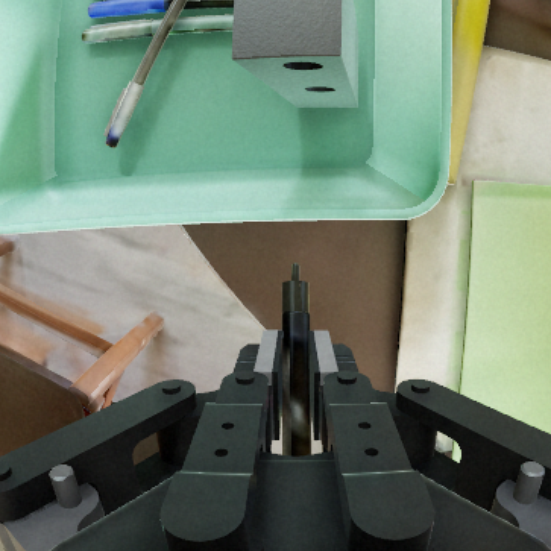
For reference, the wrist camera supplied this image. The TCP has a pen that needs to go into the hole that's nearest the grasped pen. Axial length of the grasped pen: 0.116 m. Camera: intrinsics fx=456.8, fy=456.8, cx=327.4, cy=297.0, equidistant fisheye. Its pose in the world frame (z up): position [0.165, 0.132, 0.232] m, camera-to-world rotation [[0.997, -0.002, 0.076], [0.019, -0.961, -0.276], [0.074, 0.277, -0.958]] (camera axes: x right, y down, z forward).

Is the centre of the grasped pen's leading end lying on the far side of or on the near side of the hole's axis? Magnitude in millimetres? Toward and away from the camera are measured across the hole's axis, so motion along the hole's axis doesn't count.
Hard to tell from this view: somewhere between 4 mm to the near side and 7 mm to the far side. I'd look again from closer, or from another side.
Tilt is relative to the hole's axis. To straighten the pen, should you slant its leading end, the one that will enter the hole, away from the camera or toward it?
toward
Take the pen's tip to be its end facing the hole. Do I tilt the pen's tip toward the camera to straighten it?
Yes.
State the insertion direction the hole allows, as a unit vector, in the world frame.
[0.00, 1.00, 0.00]
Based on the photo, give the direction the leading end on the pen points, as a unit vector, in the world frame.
[0.00, 0.91, -0.42]
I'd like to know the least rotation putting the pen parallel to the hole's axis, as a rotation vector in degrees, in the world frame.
[25, 0, 0]
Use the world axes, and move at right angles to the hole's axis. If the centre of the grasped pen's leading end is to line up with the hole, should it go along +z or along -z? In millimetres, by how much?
Unclear from this view: probably between 4 mm -z and 7 mm +z. A closer look or another angle would help.
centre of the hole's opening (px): [303, 66]
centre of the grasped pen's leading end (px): [295, 262]
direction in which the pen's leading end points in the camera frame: [-0.01, -0.99, 0.15]
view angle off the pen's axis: 77°
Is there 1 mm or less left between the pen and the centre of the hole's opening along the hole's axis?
no
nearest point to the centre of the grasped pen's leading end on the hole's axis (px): [300, 265]
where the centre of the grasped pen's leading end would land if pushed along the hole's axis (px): [297, 68]
